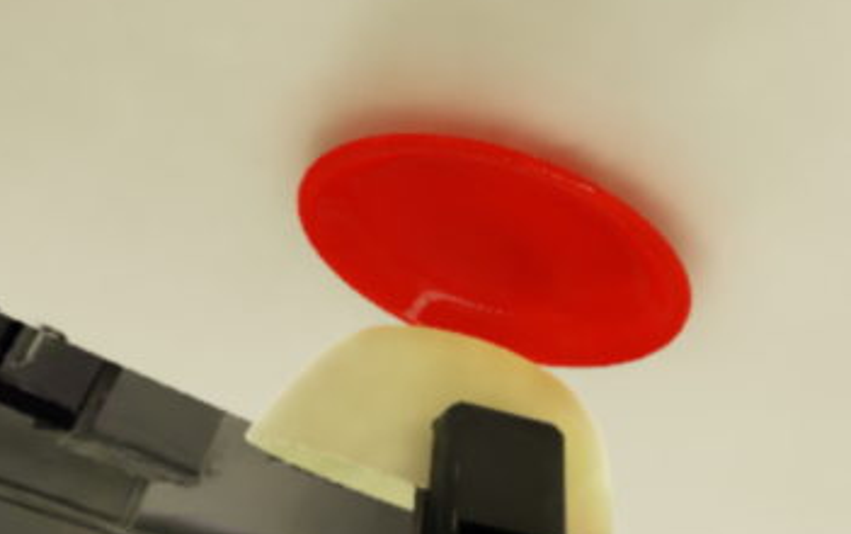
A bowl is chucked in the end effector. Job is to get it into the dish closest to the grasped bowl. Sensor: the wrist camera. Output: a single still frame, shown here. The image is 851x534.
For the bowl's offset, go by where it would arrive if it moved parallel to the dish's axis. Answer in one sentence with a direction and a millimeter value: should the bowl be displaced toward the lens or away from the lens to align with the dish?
It should be displaced 4 mm away from the lens.
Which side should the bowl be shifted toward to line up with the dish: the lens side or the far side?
the far side
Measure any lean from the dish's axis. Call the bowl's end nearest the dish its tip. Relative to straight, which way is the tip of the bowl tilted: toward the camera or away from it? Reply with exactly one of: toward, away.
toward
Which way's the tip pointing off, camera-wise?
Toward the camera.
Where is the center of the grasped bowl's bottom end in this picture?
(475,357)
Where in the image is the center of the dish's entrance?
(481,272)
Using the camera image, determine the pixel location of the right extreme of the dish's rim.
(654,329)
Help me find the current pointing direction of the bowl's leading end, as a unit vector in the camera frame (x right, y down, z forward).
[0.32, -0.90, 0.28]
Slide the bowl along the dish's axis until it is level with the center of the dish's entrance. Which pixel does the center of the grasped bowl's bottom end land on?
(503,272)
